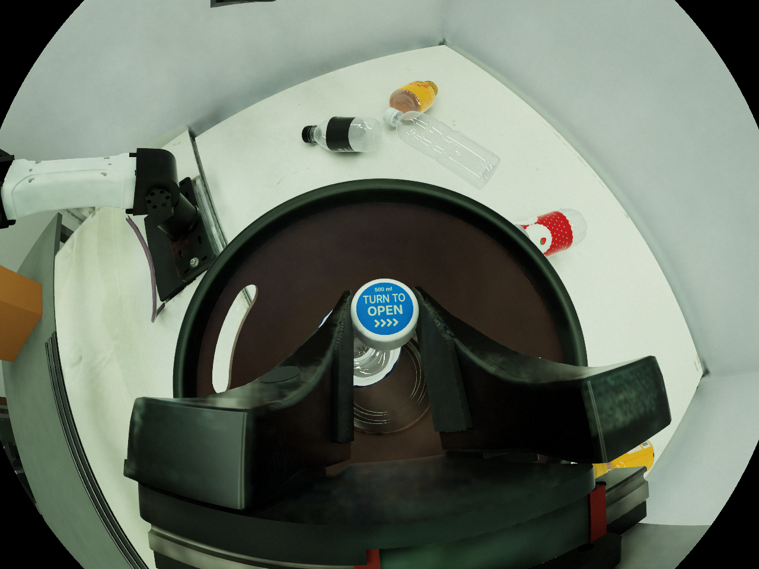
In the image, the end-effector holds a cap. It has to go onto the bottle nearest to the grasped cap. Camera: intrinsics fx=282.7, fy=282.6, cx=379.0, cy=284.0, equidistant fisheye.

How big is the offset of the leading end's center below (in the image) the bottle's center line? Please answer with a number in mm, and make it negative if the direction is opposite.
-7.6
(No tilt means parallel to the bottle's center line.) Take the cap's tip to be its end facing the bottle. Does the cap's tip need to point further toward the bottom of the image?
No
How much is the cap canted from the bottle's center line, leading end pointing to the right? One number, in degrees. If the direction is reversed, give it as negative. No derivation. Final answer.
1.0
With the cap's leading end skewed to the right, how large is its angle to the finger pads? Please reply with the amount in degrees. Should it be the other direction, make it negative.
0.5
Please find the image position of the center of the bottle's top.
(351, 338)
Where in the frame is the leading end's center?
(384, 319)
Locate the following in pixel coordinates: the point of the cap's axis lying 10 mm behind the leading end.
(384, 311)
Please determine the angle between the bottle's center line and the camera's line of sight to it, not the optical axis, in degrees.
7.6
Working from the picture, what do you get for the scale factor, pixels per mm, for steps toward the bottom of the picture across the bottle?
1.9
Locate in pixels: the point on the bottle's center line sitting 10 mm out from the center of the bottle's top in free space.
(349, 336)
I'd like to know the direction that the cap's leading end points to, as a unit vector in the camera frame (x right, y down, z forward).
[0.01, 0.46, 0.89]
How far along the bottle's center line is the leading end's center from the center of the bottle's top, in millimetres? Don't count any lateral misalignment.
Can't tell exactly from nearly end-on: roughly 9 to 25 mm. A look from the side would settle it.
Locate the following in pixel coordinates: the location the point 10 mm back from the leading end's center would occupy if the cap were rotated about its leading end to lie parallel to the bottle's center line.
(385, 316)
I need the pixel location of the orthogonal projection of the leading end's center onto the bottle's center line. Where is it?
(349, 335)
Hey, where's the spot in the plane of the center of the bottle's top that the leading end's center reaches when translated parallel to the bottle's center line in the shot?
(383, 324)
